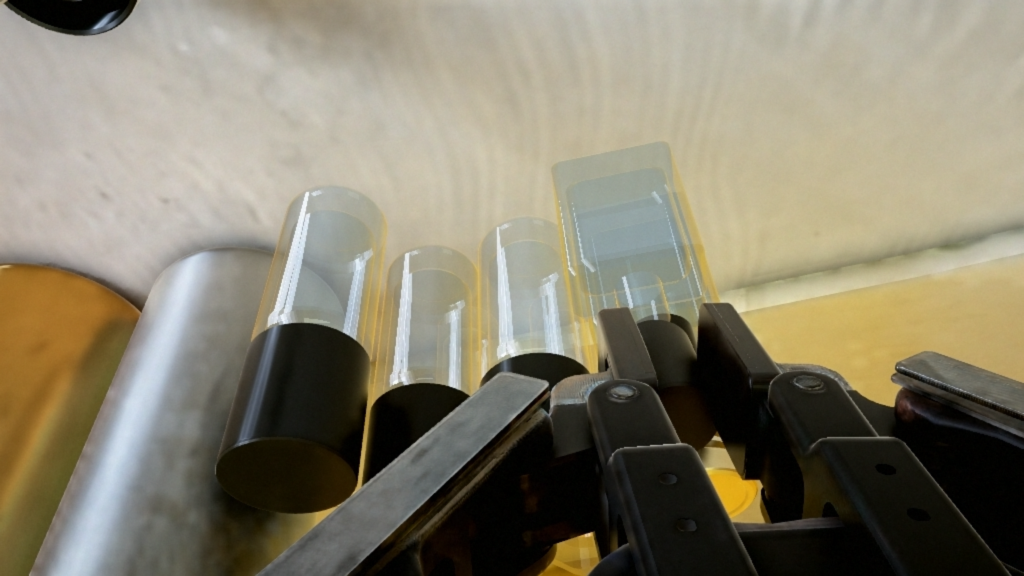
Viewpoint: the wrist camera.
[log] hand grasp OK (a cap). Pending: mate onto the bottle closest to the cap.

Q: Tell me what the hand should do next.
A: Tilt the cap's tail end 3.5° left and 17.2° to the far side, pivoting on its leading end. Move the cap 2 mm to the near side. Then slide it straight on.
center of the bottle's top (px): x=645, y=321
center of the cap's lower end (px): x=652, y=354
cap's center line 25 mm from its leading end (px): x=673, y=416
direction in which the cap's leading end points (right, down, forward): [-0.02, -0.45, 0.89]
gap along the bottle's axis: 9 mm
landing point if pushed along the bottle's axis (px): x=646, y=327
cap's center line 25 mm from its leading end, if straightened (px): x=671, y=440
